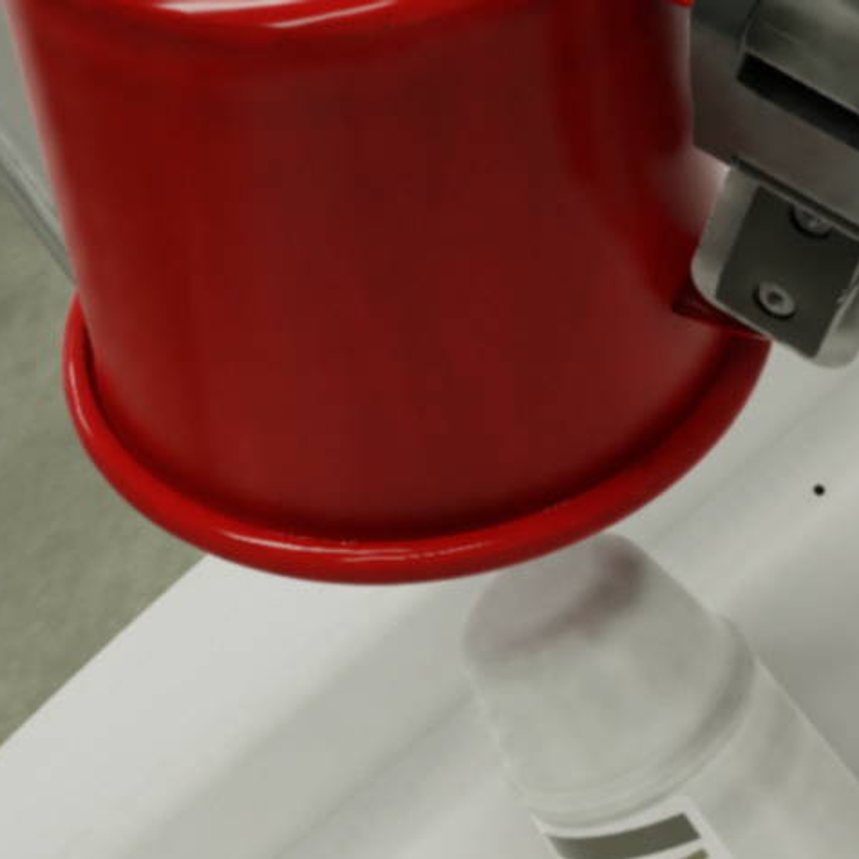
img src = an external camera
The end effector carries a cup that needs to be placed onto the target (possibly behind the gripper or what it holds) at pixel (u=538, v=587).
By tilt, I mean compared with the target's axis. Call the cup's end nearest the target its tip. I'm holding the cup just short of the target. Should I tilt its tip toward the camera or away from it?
Toward the camera.
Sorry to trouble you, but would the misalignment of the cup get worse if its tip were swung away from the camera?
Yes
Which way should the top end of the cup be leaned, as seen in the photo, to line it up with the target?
Left
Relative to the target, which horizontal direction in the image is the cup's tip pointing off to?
Left
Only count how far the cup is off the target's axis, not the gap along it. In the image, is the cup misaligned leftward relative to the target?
No
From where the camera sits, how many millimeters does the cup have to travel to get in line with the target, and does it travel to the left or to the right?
7 mm, to the left
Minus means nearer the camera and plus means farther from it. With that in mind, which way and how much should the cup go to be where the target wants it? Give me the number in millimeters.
-10 mm
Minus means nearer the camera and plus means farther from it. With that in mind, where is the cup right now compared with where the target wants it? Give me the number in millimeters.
+10 mm
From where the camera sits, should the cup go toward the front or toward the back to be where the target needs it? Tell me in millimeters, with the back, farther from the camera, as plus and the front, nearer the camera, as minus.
-10 mm
